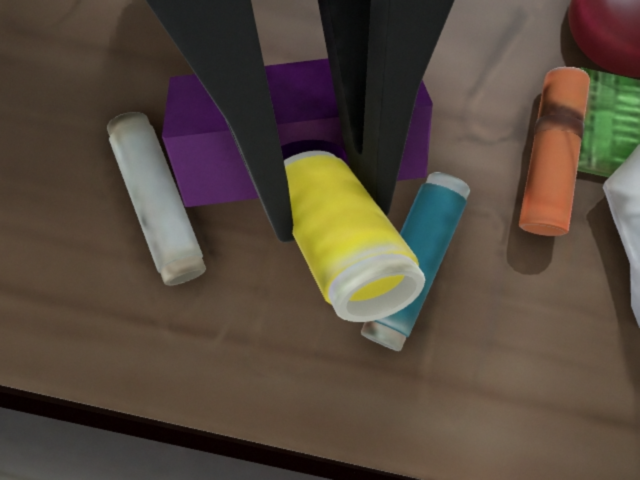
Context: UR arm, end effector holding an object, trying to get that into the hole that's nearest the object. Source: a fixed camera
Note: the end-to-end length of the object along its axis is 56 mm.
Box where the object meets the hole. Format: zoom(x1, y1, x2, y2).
zoom(160, 130, 500, 470)
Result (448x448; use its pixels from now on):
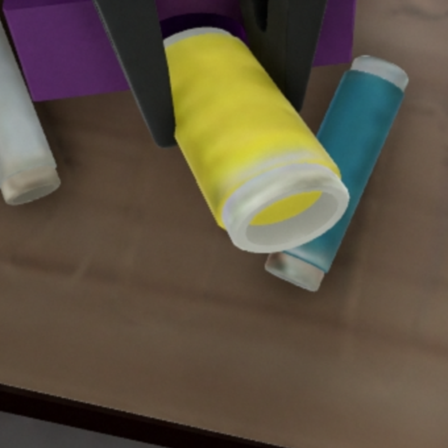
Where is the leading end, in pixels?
[190, 53]
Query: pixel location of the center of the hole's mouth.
[192, 39]
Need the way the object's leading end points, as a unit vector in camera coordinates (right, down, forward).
[-0.29, -0.52, 0.80]
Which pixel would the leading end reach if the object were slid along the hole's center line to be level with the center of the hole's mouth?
[188, 39]
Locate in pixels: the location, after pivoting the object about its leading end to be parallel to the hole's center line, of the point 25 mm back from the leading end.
[202, 142]
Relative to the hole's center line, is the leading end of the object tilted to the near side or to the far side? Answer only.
Far side
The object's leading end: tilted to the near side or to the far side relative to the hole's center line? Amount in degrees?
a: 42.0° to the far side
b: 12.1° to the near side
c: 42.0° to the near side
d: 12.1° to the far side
d
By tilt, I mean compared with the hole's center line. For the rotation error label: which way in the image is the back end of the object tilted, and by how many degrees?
Right, 12.2°
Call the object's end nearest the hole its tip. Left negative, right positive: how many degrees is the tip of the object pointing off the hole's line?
-12.2°
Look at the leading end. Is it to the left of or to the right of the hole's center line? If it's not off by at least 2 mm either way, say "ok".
ok
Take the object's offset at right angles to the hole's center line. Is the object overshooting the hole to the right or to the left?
left
